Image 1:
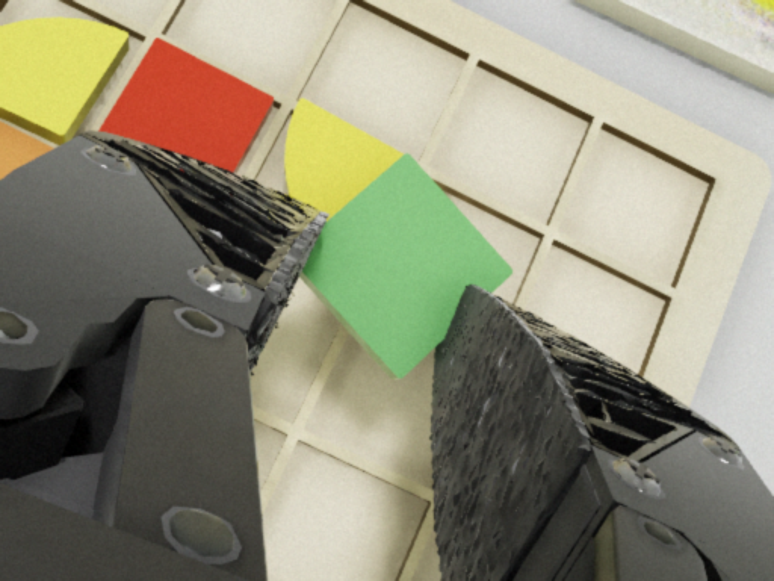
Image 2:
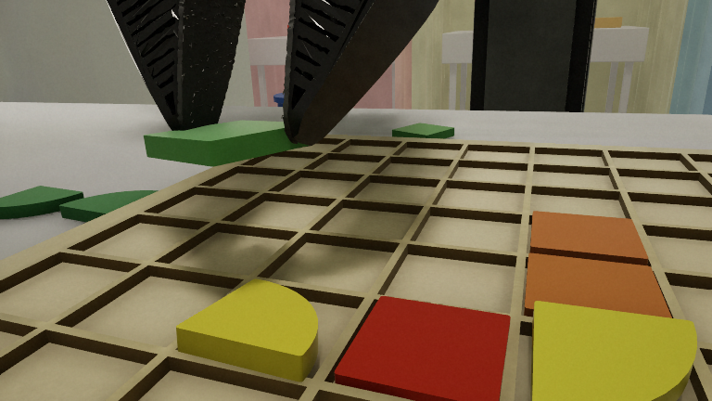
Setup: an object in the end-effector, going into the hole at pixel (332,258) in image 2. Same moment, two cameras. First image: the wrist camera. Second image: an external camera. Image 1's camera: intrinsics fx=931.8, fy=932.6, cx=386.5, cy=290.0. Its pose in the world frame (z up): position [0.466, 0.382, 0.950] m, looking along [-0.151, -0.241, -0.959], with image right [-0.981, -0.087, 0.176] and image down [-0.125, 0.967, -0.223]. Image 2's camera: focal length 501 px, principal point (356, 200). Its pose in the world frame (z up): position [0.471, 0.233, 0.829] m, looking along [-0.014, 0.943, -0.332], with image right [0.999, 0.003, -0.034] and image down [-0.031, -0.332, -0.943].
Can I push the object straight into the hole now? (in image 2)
No. Tilt the object's back end 4 degrees toward the camera, pivoting on its leading end. Roll it 22 degrees counterclockwise, as seen from its back end. Move the object 21.7 mm right and 3.2 mm away from the camera. Then slide it straight in.

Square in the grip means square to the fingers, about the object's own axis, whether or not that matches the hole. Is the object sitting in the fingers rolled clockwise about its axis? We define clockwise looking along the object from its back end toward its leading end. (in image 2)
Yes
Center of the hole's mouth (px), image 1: (258, 327)
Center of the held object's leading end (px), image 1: (397, 268)
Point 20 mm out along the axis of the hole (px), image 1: (263, 305)
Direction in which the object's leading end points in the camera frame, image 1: [-0.20, 0.15, 0.97]
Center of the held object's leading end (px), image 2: (230, 150)
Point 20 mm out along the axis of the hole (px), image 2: (328, 183)
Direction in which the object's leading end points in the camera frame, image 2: [0.06, 0.96, 0.26]
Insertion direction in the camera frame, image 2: [0.03, 0.94, 0.33]
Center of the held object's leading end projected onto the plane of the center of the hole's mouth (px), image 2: (245, 273)
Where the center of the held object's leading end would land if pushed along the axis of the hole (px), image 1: (368, 306)

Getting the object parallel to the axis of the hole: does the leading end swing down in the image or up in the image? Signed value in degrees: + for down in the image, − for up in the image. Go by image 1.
4

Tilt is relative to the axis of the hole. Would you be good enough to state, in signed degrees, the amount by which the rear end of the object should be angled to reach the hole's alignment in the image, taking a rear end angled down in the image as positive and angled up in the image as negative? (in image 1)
-4°

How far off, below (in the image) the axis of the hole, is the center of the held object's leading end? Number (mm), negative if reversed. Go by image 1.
-4.8
